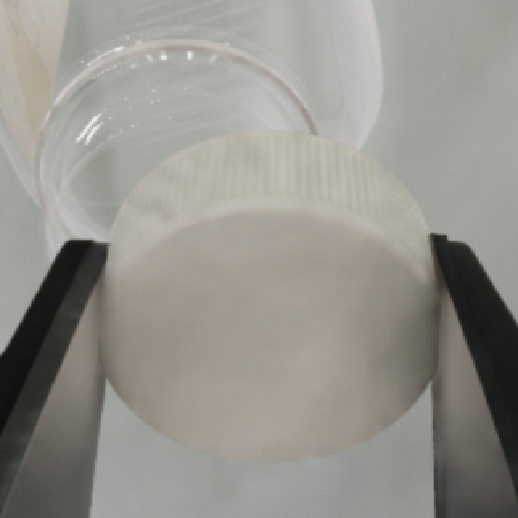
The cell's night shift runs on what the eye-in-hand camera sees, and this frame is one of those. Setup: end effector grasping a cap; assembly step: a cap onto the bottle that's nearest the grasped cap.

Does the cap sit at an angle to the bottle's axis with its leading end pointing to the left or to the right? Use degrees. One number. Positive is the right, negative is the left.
7
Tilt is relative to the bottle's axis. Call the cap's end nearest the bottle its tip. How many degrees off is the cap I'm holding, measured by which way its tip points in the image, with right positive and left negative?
7°
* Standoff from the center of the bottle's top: 6 mm
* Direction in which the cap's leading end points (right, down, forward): [0.02, -0.38, 0.92]
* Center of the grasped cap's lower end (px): (269, 271)
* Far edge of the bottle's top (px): (200, 340)
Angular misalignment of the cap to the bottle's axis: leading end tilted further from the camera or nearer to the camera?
Further
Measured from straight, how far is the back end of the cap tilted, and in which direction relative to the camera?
2°, toward the camera
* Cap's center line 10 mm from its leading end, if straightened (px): (279, 319)
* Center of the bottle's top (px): (183, 237)
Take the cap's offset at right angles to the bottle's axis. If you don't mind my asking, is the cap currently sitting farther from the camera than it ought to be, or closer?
farther
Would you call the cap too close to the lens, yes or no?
No
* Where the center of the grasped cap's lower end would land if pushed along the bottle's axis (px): (265, 246)
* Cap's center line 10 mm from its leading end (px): (269, 319)
